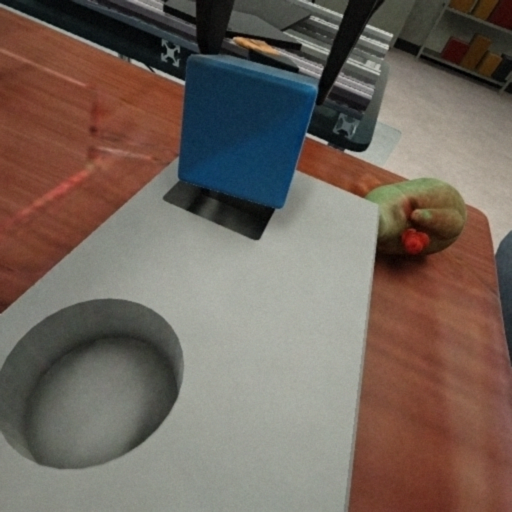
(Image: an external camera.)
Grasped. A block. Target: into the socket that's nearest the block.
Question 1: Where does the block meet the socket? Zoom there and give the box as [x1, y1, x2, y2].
[110, 40, 410, 340]
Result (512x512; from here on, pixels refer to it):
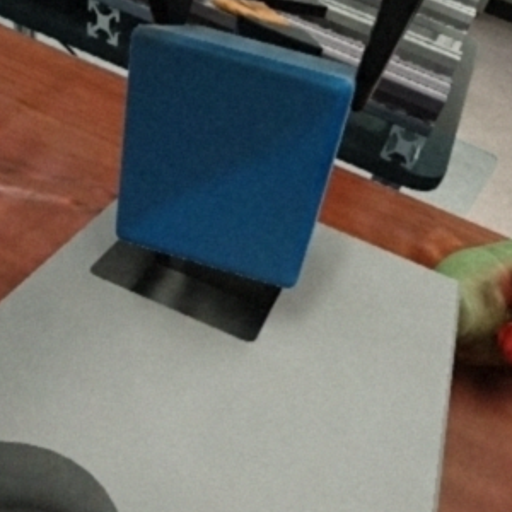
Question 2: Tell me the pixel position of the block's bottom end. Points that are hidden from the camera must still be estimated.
(224, 236)
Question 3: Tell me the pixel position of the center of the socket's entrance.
(204, 260)
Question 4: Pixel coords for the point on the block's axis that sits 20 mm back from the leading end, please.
(247, 123)
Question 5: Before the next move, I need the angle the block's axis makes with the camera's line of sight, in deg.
69
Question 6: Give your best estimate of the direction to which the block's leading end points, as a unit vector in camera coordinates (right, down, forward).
[-0.21, 0.81, 0.55]
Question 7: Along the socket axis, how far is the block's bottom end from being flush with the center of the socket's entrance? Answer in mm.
5.9 mm
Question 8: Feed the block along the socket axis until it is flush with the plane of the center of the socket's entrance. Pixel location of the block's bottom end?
(217, 261)
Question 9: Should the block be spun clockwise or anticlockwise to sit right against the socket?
clockwise
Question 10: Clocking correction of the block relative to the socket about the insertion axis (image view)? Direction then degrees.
CW 5 deg
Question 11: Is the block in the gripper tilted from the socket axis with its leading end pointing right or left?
Right
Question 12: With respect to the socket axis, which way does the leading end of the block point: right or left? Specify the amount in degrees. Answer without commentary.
3° right
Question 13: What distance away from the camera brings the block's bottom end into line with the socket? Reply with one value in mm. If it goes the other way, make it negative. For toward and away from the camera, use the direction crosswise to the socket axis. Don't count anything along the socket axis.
-0.7
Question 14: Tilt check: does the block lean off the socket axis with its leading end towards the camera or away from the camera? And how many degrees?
13° towards
